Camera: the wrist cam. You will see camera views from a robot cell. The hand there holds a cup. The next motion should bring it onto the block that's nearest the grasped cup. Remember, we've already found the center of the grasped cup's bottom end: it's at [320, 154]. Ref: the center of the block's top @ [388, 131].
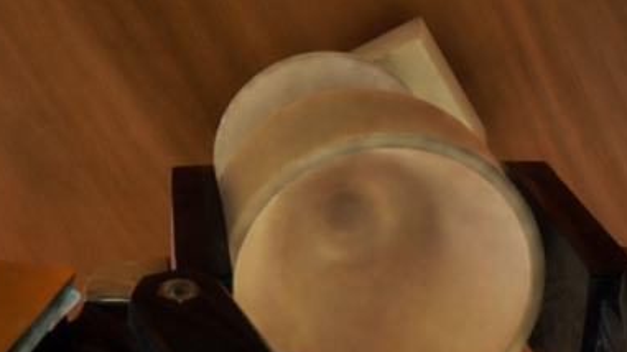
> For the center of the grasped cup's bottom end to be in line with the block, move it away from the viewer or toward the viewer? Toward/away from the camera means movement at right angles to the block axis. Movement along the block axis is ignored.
toward
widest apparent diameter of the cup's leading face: 216 px
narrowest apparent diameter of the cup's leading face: 200 px
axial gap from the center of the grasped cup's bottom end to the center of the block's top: 10.3 mm
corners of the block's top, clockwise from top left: [287, 103], [419, 35], [491, 160], [359, 219]
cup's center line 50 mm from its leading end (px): [372, 267]
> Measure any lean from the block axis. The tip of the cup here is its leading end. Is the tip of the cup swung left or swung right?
It's swung left.
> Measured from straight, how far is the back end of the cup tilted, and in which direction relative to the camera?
6.3°, toward the camera
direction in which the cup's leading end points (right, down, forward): [-0.03, -0.31, 0.95]
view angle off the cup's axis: 21.4°
